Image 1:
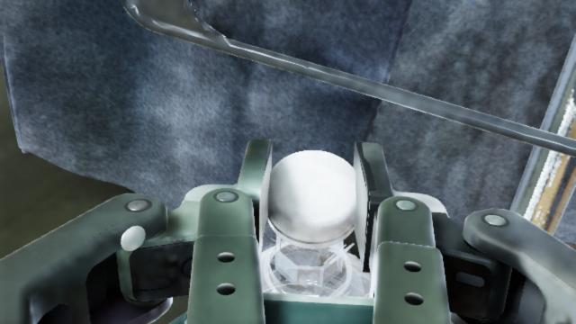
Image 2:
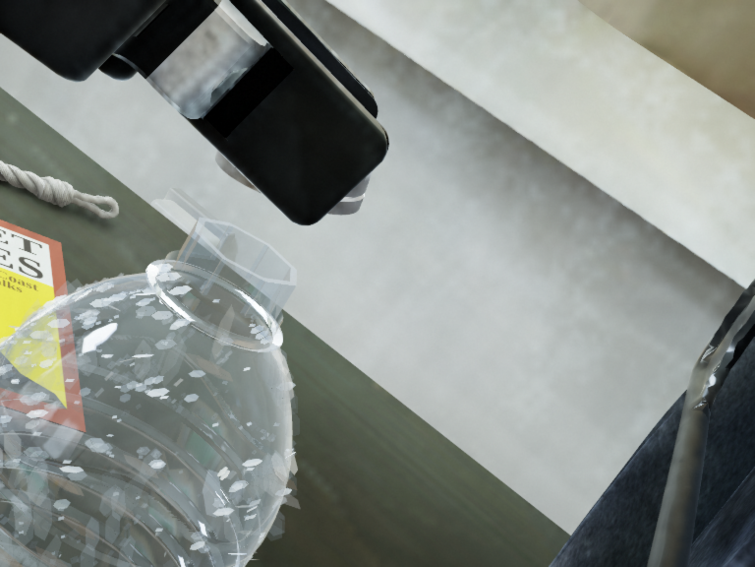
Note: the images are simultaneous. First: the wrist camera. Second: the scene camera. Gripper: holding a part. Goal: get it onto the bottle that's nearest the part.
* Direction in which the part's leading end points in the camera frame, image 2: [-0.35, 0.89, 0.30]
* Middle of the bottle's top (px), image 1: [309, 242]
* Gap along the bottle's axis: 15.5 mm
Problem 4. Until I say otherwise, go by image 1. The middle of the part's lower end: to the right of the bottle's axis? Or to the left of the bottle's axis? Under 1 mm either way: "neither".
neither
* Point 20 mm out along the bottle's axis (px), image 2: [300, 162]
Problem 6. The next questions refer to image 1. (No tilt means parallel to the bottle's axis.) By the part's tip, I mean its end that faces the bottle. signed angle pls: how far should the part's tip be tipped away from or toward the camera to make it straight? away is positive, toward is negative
-11°
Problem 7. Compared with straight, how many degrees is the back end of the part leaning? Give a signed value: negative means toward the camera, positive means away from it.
-11°
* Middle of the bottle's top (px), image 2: [247, 251]
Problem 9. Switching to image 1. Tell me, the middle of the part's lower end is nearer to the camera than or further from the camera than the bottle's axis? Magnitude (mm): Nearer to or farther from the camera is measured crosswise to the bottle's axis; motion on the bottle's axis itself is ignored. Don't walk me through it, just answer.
Nearer, 0.1 mm
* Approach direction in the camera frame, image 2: [-0.52, 0.81, 0.27]
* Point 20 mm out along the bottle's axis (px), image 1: [312, 197]
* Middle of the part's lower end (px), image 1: [312, 208]
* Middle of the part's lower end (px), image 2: [287, 182]
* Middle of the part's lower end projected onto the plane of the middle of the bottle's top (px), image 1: [310, 243]
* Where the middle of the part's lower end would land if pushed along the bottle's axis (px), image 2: [247, 251]
